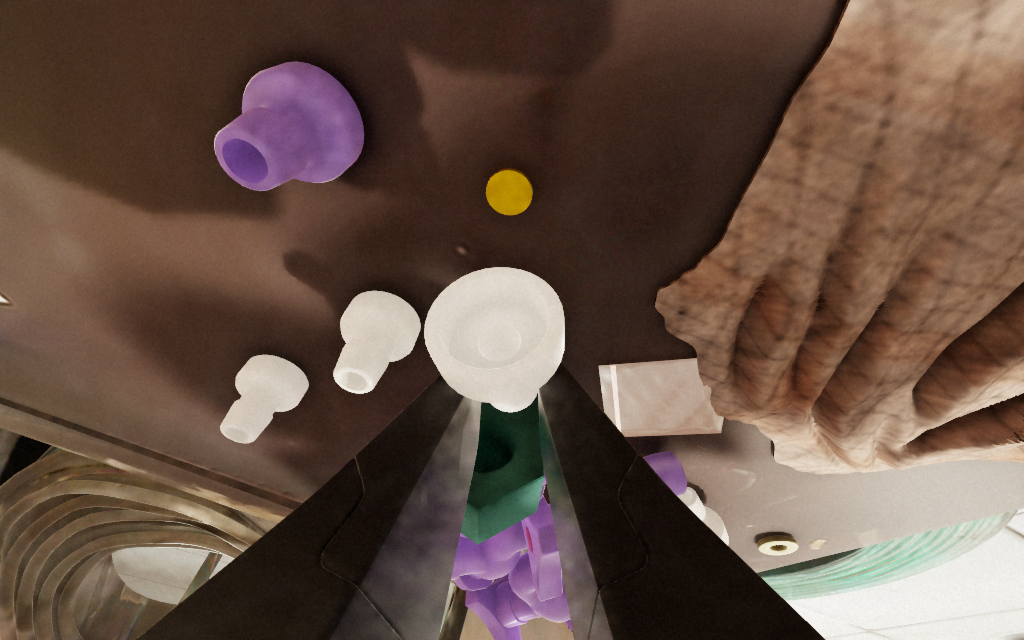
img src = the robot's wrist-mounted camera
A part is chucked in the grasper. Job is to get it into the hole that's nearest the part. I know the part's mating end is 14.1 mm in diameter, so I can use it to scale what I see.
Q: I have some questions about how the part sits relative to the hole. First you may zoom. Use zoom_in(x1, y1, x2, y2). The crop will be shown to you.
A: zoom_in(290, 200, 730, 640)
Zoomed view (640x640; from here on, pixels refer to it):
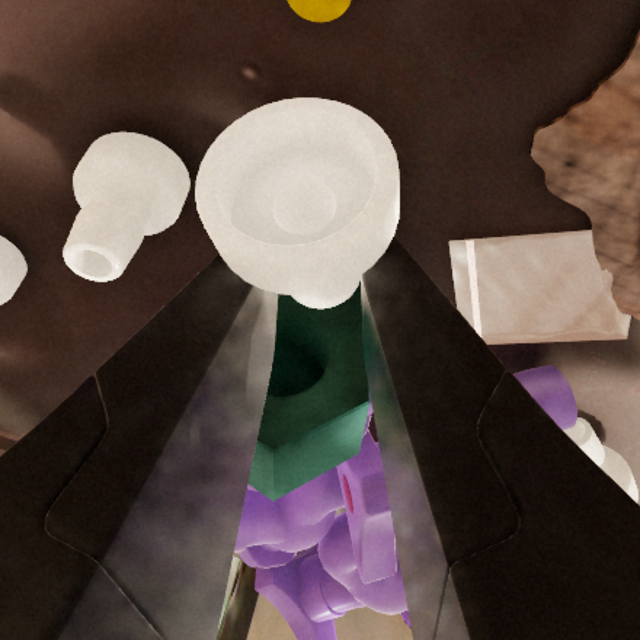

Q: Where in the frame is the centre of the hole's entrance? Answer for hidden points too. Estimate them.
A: (281, 350)

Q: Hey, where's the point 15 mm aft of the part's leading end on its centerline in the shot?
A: (310, 226)

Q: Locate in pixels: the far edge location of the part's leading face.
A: (322, 239)

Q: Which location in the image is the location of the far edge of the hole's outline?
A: (284, 310)

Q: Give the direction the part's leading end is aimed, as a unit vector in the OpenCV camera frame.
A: [0.12, 0.57, 0.81]

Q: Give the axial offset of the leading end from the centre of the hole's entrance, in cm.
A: 3.12

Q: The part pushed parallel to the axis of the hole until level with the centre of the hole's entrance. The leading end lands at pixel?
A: (313, 378)

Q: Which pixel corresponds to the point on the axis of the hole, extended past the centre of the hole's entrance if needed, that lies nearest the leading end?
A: (282, 245)

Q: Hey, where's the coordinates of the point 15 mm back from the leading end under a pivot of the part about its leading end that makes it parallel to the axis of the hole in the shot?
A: (329, 205)

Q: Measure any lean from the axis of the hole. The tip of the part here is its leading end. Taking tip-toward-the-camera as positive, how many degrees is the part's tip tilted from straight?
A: -14.4 degrees

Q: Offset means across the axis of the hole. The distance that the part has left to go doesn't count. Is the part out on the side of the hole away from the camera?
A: No

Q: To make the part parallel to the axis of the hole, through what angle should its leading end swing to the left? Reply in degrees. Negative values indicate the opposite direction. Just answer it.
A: +9.8

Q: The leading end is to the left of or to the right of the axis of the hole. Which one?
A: right
